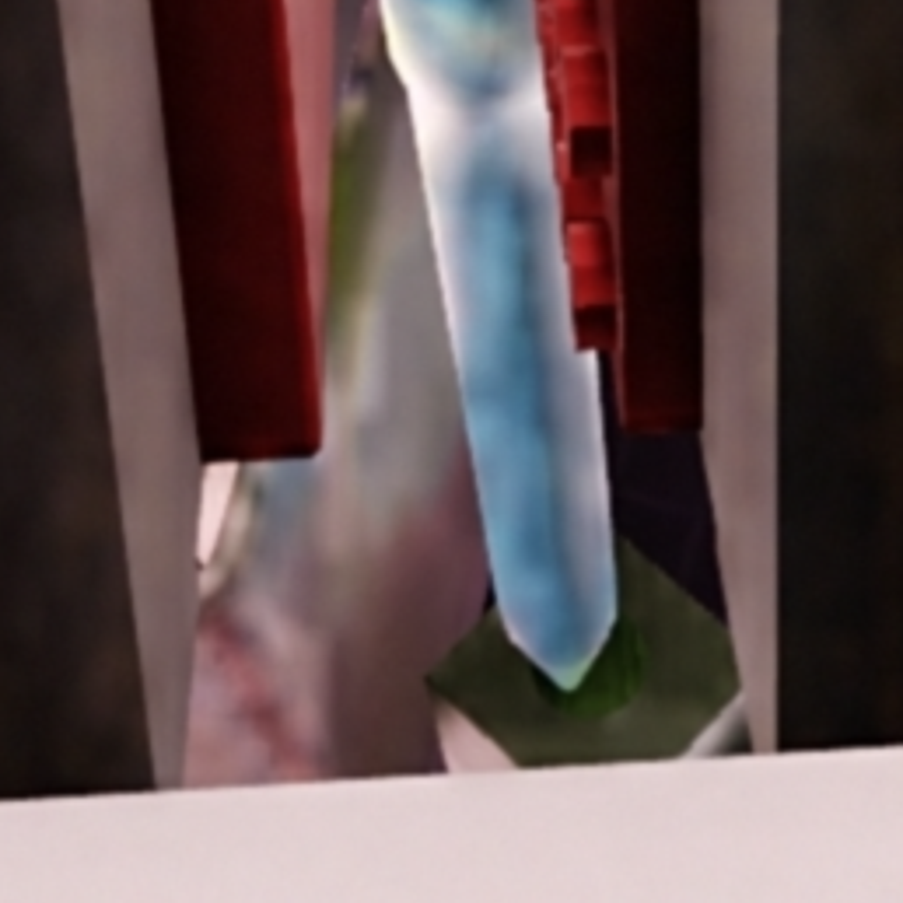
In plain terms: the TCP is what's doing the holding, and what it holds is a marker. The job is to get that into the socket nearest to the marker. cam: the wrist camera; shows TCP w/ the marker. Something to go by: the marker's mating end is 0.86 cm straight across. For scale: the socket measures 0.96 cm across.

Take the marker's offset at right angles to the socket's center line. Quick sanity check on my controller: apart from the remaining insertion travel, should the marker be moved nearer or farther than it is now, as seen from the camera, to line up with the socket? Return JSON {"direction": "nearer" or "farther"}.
{"direction": "farther"}
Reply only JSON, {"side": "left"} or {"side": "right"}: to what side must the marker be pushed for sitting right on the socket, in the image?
{"side": "right"}
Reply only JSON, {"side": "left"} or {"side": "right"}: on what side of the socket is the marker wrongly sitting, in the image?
{"side": "left"}
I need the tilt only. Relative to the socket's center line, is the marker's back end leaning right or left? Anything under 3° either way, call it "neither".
neither
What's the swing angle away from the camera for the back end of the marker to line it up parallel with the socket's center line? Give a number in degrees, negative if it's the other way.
-1
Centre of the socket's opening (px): x=587, y=659
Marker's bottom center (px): x=568, y=680
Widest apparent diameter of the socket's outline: 119 px
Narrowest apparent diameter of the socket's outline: 115 px
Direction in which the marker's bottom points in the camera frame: [0.08, 0.65, 0.76]
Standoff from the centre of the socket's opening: 7.1 mm
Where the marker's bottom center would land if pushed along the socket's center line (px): x=573, y=712
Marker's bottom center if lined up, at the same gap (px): x=583, y=625
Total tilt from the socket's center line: 1°
